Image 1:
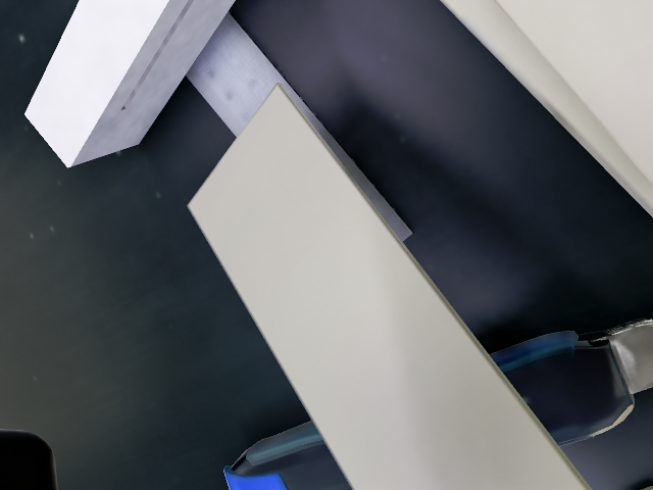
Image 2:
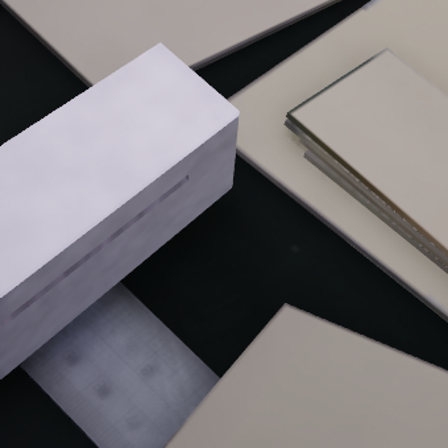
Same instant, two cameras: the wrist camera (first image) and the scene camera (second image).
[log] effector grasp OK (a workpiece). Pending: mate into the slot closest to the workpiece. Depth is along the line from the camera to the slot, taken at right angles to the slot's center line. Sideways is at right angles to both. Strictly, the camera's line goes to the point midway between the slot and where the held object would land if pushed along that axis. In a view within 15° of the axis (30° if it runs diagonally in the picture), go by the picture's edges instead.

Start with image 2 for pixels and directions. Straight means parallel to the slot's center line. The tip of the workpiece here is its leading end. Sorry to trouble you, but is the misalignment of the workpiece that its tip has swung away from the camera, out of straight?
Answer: Yes

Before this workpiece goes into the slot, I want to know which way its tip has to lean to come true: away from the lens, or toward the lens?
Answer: Toward the lens

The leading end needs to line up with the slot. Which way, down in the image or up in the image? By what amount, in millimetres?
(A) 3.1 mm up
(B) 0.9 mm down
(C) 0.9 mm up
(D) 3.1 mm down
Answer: A

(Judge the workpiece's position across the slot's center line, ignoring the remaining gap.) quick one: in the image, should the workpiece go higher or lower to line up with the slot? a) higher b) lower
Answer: a

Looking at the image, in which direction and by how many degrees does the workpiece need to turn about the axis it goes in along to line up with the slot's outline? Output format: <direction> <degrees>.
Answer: counterclockwise 11

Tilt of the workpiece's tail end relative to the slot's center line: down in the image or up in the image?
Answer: up

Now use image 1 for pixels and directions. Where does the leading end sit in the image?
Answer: (231, 147)

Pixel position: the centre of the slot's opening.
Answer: (157, 54)

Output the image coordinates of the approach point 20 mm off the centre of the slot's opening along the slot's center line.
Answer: (198, 103)

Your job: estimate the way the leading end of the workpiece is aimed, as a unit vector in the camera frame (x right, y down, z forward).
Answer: [-0.51, -0.73, 0.46]

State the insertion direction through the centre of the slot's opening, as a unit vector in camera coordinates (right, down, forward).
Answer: [-0.64, -0.77, 0.05]

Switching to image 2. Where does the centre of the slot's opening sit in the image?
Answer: (86, 257)

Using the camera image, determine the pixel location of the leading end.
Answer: (206, 398)

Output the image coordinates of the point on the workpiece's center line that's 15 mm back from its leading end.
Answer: (272, 430)

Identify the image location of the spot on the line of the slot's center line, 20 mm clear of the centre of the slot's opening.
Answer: (157, 326)

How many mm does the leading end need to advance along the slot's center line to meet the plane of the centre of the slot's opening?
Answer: 36.3 mm

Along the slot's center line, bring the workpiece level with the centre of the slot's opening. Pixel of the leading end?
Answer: (75, 271)

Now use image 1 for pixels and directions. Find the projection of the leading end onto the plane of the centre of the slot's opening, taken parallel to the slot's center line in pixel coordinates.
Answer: (158, 59)

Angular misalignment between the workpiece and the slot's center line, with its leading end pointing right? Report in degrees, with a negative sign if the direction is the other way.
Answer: +5

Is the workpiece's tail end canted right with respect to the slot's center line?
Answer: no
